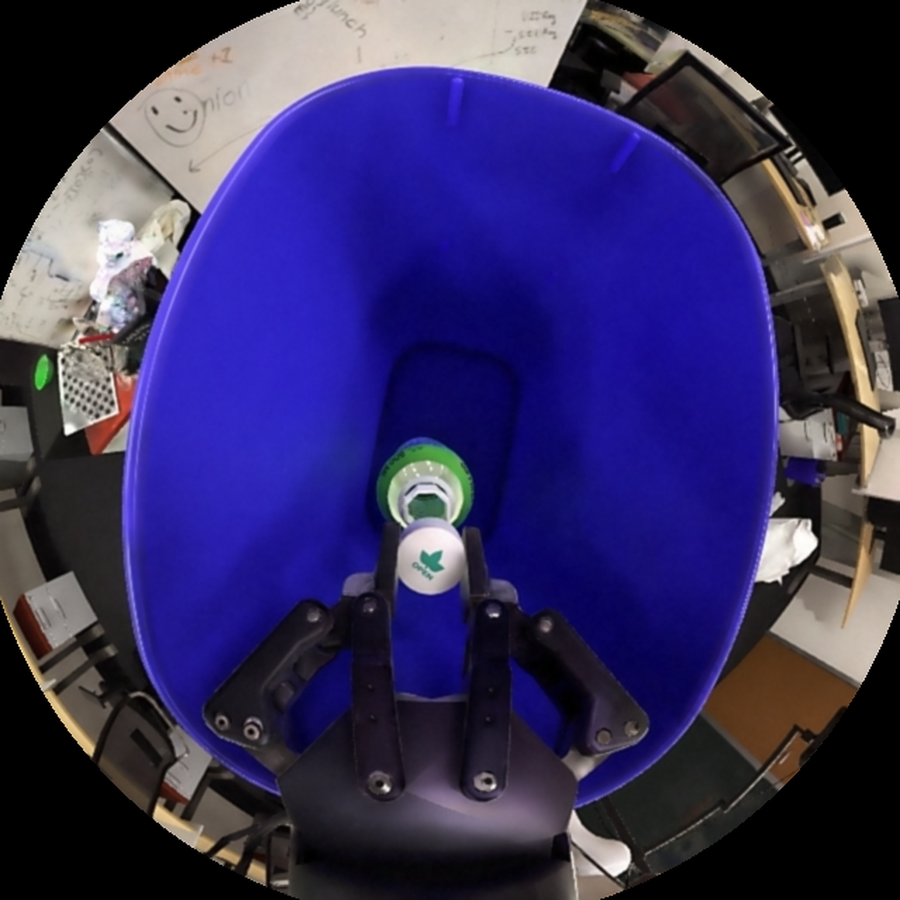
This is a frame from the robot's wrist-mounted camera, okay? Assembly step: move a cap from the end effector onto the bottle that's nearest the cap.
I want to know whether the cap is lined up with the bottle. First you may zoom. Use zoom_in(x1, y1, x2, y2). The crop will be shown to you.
zoom_in(360, 450, 530, 620)
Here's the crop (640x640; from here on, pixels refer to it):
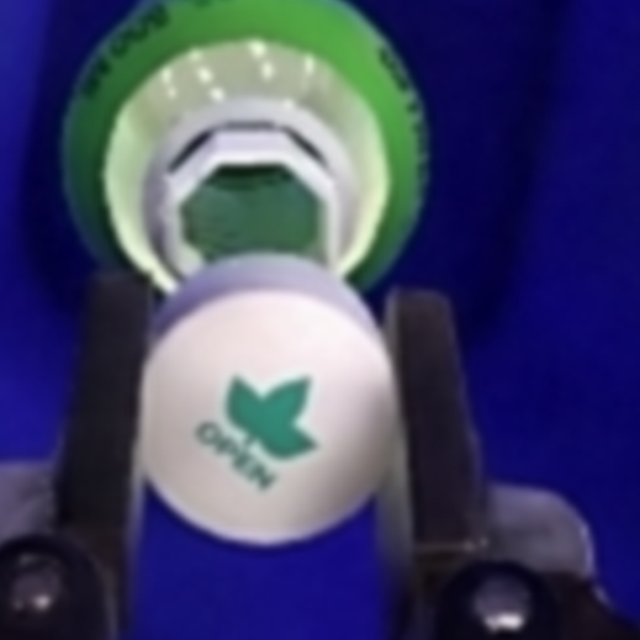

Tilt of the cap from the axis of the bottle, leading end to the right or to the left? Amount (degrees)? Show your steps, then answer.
Leading end at (262, 369)
20 mm back along its center line: (266, 419)
If it were straight, that would be at (268, 433)
The difference has a component of 0.6 px to the left
At about 9.26 px/mm, that's 0.6 / 9.26 = 0.1 mm
Its tail end leans asin(0.1 / 20) = 0° that way
Answer: 0 deg

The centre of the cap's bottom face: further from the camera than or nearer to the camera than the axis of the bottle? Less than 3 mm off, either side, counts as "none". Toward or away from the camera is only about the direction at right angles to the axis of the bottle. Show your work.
Leading end at (262, 369), bottle at (252, 236)
Gap along the axis ≈ 14.0 mm
Pushed straight on, it lands at (259, 333)
Its miss has a component of 96.6 px further from the camera
Scale that way ≈ 7.14 px/mm
Offset = 96.6 / 7.14 = 13.5 mm
Answer: Further

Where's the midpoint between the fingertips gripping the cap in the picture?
(266, 331)

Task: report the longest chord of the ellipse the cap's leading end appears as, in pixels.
240 px

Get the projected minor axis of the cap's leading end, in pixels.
227 px

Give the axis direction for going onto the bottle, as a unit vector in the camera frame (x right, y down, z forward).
[-0.09, -0.06, 0.99]

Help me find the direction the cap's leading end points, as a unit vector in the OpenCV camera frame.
[-0.08, 0.02, 1.00]

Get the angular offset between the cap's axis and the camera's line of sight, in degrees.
16 deg

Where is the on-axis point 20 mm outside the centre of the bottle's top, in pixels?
(256, 279)
